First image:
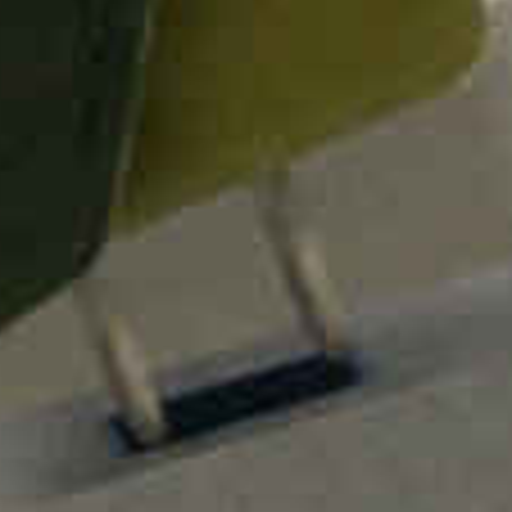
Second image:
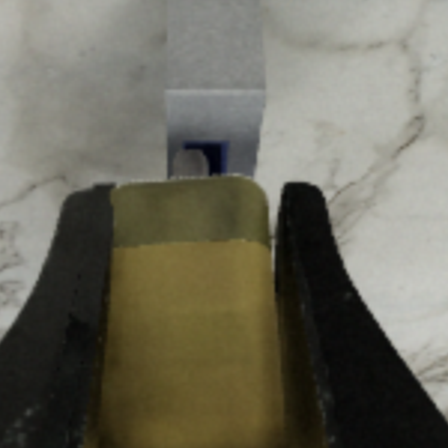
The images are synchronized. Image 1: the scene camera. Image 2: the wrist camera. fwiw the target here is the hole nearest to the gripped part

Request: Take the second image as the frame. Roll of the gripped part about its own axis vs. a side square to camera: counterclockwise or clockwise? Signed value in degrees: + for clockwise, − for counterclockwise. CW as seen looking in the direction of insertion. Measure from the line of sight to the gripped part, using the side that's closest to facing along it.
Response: -6
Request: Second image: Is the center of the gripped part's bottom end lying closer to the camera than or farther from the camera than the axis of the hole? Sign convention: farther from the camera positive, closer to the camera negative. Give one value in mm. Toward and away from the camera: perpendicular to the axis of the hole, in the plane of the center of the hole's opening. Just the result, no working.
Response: 0
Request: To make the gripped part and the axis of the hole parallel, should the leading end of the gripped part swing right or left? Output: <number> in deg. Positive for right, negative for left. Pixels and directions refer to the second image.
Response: 0
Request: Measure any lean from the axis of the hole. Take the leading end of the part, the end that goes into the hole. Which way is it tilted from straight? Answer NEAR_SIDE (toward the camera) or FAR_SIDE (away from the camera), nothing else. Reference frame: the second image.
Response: FAR_SIDE
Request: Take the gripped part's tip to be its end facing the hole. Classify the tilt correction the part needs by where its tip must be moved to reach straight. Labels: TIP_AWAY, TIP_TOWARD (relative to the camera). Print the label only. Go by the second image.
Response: TIP_TOWARD
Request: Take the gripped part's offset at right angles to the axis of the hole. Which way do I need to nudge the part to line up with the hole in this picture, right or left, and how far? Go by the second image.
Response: Right, 2 mm
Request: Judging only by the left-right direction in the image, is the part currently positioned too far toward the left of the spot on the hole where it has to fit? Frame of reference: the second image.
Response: Yes
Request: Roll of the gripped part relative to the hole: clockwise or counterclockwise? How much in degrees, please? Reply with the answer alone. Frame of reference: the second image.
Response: counterclockwise, 7°
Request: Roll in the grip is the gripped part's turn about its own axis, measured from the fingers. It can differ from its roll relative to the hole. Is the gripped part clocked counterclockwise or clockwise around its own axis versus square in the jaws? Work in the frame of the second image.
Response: counterclockwise
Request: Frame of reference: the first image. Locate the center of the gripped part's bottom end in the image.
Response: x=242, y=393
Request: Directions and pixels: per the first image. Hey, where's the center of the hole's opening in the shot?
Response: x=237, y=400
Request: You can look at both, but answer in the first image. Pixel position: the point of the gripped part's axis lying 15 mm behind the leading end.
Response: x=159, y=178
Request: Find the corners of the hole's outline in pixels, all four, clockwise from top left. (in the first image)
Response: x=108, y=418, x=341, y=346, x=367, y=381, x=129, y=456
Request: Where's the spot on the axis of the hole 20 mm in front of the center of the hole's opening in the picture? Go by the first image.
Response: x=156, y=105
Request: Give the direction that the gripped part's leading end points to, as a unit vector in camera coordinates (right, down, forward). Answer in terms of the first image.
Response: [0.31, 0.88, 0.36]
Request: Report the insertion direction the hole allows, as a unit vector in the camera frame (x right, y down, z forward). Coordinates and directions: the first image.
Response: [0.22, 0.91, 0.35]
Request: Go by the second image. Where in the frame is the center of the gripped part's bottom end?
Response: x=193, y=173
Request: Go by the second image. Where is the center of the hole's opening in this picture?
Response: x=204, y=168
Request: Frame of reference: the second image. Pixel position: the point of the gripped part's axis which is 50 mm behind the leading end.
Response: x=196, y=423
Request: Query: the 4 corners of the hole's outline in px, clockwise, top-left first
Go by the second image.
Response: x=185, y=144, x=226, y=144, x=222, y=190, x=184, y=189
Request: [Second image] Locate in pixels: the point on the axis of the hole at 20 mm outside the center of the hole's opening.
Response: x=205, y=261
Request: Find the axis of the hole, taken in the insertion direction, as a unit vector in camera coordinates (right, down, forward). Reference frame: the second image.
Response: [-0.02, -0.84, 0.54]
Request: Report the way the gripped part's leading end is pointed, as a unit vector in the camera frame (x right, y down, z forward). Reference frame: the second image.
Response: [-0.03, -0.79, 0.61]
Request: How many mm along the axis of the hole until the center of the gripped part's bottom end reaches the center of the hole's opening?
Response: 1 mm
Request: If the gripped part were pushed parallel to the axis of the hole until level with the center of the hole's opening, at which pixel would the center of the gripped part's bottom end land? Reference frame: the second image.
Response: x=193, y=168
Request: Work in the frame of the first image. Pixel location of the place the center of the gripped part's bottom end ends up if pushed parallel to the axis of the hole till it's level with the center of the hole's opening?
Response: x=246, y=409
